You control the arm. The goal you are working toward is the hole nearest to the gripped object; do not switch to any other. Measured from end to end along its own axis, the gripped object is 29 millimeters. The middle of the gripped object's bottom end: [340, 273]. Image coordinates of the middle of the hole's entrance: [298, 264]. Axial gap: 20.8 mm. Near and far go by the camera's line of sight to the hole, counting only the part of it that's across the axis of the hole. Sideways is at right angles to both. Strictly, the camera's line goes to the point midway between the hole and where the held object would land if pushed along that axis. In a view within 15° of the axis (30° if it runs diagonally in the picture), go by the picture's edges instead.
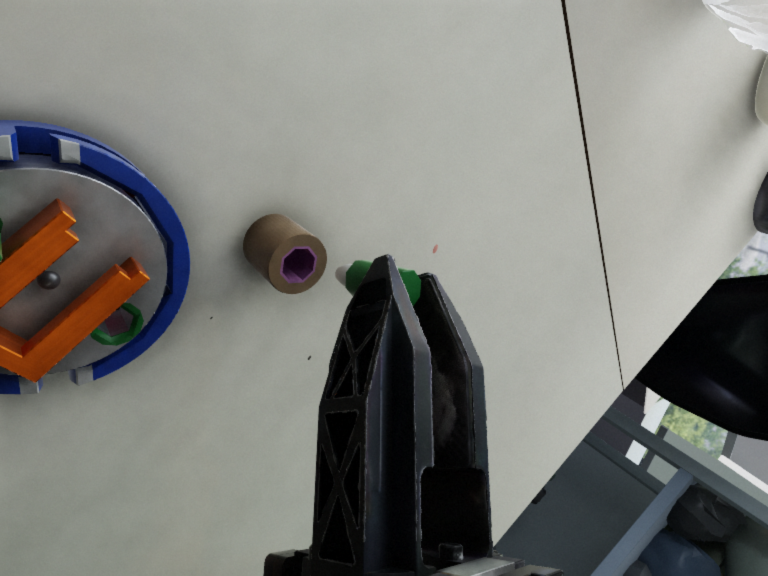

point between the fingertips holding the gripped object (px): [395, 266]
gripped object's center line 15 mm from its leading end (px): [372, 281]
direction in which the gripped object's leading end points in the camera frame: [-0.69, -0.18, 0.70]
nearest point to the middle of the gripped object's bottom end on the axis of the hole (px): [329, 290]
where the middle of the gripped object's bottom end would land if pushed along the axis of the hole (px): [308, 249]
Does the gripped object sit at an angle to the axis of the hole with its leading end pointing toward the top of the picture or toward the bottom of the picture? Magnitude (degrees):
14° down
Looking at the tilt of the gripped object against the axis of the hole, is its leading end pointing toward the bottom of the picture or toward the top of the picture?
down
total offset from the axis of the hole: 6 mm
